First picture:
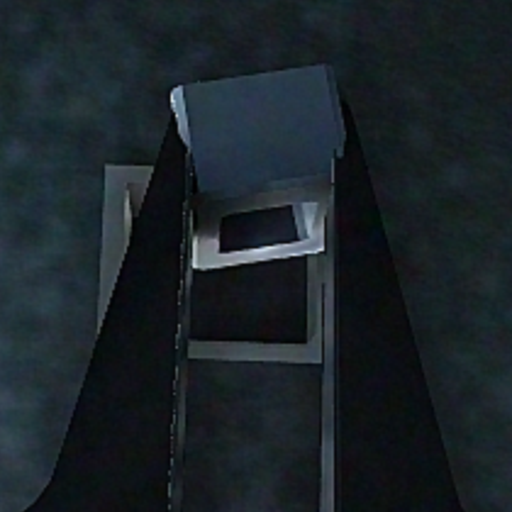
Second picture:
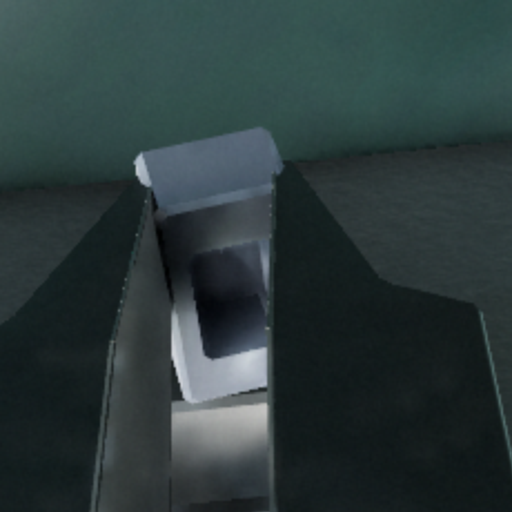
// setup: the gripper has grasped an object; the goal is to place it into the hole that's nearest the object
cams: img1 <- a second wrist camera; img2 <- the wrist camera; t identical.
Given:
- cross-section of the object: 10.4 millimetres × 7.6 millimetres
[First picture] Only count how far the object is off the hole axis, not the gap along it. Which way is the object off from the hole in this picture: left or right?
right
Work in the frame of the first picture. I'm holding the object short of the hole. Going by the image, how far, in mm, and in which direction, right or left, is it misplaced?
2.2 mm, right
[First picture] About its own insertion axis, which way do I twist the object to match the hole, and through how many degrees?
Clockwise, through 11 degrees.
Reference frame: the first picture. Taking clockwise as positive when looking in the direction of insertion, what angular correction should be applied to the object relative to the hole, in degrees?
11°
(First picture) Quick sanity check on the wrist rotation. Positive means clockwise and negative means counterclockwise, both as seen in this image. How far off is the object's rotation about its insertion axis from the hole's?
-11°
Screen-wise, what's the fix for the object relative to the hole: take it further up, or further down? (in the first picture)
Take it further down on the screen.
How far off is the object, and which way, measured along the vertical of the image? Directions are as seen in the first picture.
1.7 mm toward the top
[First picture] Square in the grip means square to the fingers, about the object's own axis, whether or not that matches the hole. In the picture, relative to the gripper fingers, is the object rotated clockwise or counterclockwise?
It's rotated counterclockwise.
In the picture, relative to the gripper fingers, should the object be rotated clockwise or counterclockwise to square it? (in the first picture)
It should be rotated clockwise.
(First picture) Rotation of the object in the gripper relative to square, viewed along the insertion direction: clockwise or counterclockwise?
Counterclockwise
